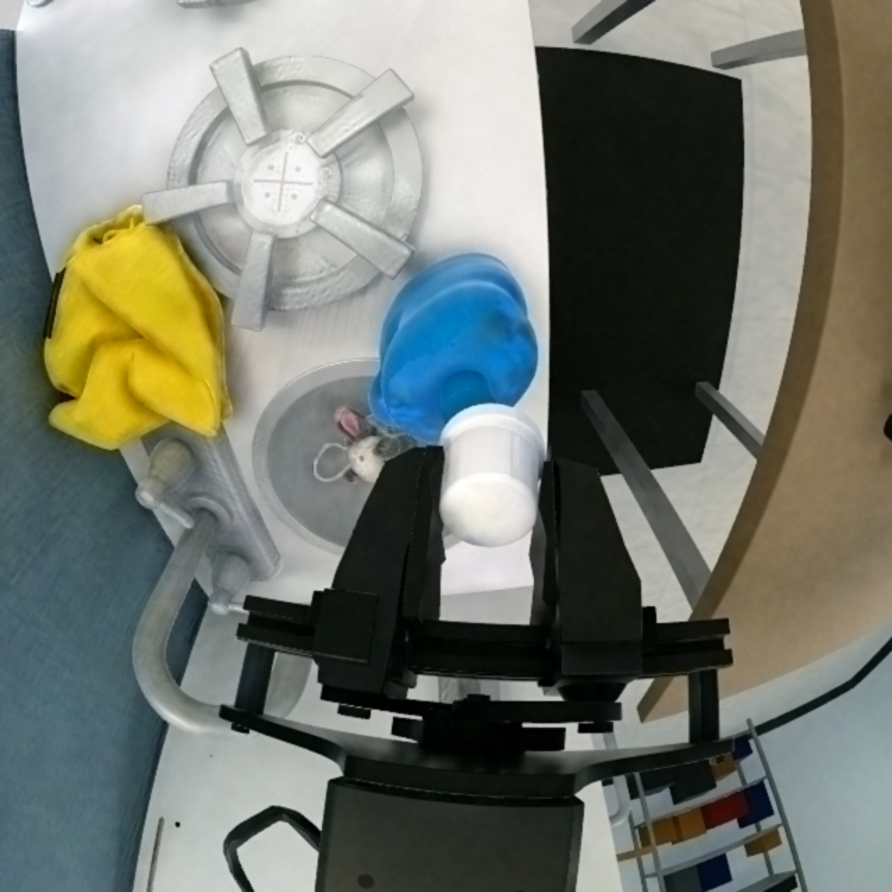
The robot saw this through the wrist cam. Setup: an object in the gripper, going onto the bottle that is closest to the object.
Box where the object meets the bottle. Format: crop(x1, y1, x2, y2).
crop(320, 330, 570, 580)
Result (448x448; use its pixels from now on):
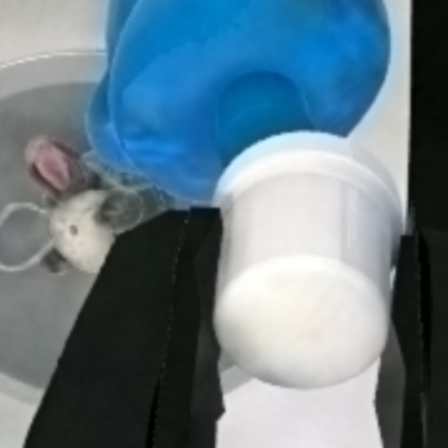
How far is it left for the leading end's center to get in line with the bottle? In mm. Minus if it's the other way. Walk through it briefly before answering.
Leading end at [307, 213], bottle at [268, 148]
Gap along the axis ≈ 19.1 mm
Pushed straight on, it lands at [291, 144]
Its miss has a component of 23.3 px right
Scale that way ≈ 6.47 px/mm
Offset = 23.3 / 6.47 = 3.6 mm
Answer: +3.6
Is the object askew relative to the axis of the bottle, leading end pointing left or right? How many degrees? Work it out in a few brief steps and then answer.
Leading end at [307, 213]
20 mm back along its center line: [302, 311]
If it were straight, that would be at [329, 311]
The difference has a component of 25.9 px left
At about 8.76 px/mm, that's 25.9 / 8.76 = 3.0 mm
Its rear end leans asin(3.0 / 20) = 9° that way, so its leading end points right
Answer: Right, 9 degrees
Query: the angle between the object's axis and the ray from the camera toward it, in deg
34 degrees
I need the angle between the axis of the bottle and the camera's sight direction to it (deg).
30 degrees
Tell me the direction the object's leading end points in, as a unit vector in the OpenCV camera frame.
[0.11, -0.55, 0.83]
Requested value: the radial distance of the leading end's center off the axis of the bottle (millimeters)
3.6 mm
